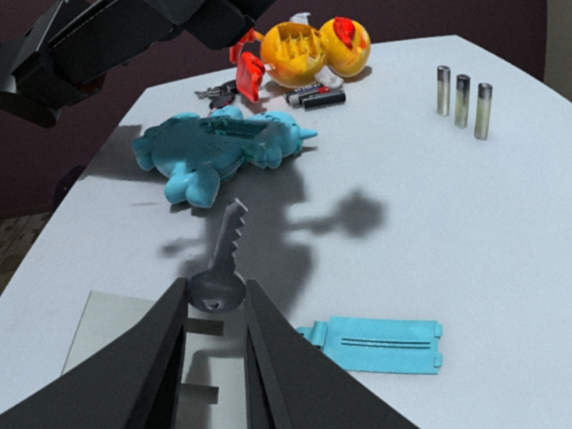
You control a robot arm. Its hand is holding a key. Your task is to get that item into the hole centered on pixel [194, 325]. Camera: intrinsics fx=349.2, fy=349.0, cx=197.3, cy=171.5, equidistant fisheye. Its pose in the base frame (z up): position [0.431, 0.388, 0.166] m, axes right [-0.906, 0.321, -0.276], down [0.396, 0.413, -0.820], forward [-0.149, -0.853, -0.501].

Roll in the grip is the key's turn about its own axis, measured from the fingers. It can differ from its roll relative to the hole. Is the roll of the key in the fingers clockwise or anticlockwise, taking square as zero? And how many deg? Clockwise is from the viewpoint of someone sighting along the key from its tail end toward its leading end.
1° anticlockwise
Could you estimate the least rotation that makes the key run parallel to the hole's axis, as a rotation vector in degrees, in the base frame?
[-9, 11, -5]
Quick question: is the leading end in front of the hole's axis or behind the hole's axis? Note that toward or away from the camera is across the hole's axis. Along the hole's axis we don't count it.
In front
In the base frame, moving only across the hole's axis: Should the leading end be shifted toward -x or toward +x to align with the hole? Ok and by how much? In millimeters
0.1 mm +x
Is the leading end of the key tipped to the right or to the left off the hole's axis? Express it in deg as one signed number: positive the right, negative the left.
-6
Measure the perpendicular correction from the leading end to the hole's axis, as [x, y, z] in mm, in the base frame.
[0.1, -11.1, 2.1]
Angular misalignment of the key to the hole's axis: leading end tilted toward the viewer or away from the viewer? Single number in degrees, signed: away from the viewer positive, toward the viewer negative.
-14
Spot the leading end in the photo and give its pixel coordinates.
[209, 311]
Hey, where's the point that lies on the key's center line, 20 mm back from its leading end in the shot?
[221, 265]
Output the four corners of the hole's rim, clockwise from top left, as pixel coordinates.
[165, 314], [224, 321], [223, 336], [163, 329]
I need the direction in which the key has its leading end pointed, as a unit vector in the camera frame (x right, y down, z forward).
[-0.16, 0.91, 0.37]
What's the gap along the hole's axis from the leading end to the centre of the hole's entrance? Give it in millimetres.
29.1 mm
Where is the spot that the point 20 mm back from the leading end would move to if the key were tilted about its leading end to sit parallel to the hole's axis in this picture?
[214, 275]
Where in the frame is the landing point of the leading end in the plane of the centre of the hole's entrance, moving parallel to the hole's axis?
[204, 348]
